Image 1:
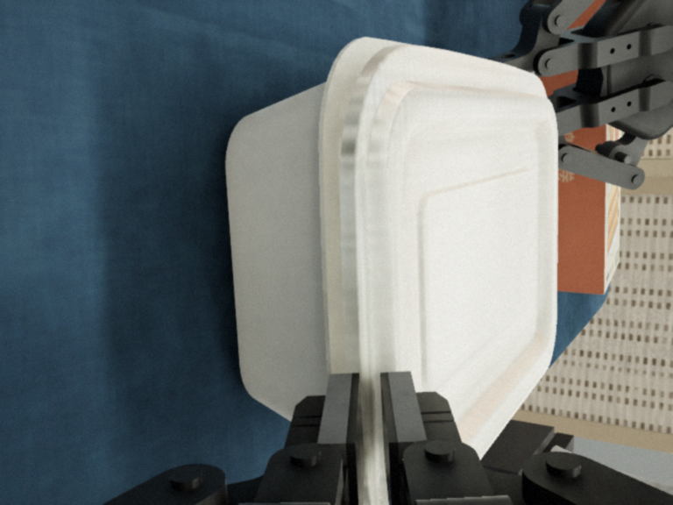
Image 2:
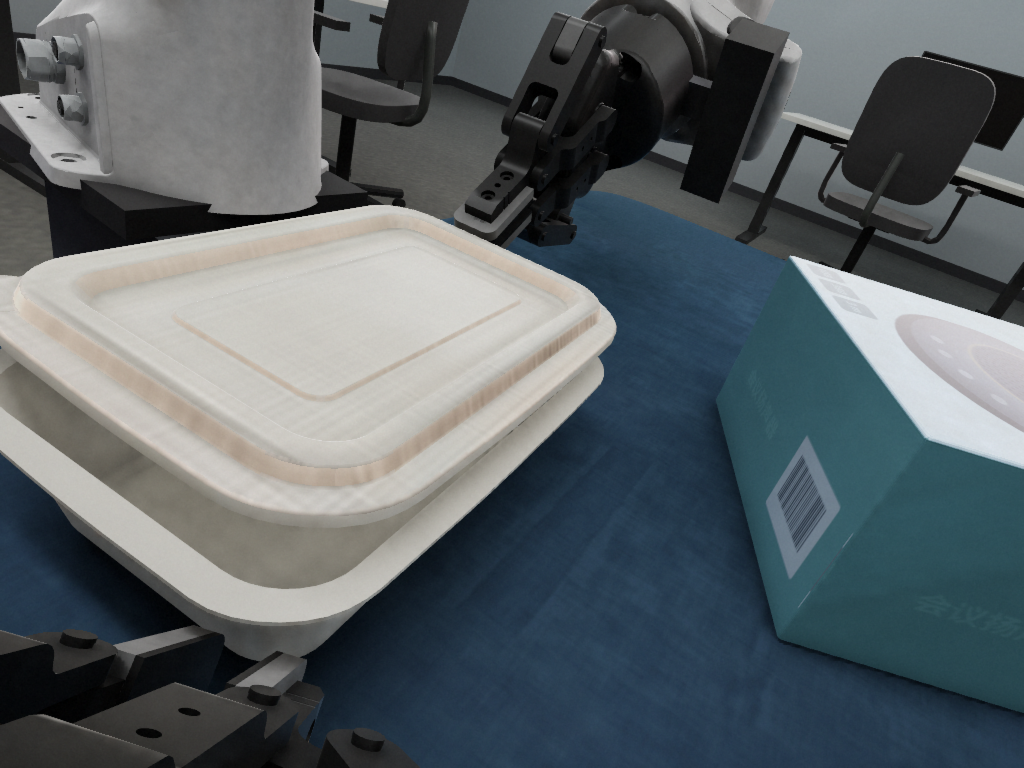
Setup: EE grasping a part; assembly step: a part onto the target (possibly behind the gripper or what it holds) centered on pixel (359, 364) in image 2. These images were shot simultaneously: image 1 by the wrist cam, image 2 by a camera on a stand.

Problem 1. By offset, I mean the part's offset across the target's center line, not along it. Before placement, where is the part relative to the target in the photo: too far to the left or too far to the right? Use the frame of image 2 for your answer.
It's too far to the right.
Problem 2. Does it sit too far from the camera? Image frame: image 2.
Yes.
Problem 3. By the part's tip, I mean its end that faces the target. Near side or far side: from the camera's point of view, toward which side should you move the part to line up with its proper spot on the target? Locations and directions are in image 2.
Near side
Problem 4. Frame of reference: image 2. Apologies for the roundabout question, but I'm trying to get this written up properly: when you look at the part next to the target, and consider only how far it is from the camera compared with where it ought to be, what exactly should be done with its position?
Move it closer to the camera
